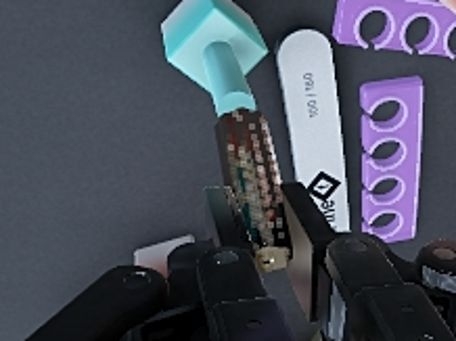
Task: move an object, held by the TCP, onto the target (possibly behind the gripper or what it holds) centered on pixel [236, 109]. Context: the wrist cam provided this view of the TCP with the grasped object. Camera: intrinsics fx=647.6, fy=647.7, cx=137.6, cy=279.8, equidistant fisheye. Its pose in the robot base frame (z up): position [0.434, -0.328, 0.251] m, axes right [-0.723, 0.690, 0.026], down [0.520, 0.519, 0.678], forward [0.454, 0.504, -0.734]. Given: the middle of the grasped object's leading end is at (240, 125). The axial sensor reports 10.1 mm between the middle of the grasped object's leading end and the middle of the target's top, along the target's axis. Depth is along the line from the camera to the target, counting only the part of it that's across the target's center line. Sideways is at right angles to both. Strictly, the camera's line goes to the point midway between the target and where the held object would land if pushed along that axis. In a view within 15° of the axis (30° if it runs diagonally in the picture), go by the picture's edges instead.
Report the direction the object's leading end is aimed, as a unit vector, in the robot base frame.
[-0.20, -0.26, -0.94]
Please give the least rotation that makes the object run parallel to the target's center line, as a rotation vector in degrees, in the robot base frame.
[15, -11, 0]
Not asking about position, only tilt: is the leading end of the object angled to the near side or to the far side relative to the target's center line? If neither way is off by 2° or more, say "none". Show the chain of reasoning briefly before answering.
Leading end at (240, 125)
30 mm back along its center line: (258, 211)
If it were straight, that would be at (258, 183)
The difference has a component of 29.9 px to the far side
At about 3.12 px/mm, that's 29.9 / 3.12 = 9.6 mm
Its tail end leans asin(9.6 / 30) = 19° that way, so its leading end points to the near side
Final answer: near side
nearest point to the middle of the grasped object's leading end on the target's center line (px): (241, 125)
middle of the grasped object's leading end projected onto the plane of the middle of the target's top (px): (235, 109)
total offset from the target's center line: 0.4 mm
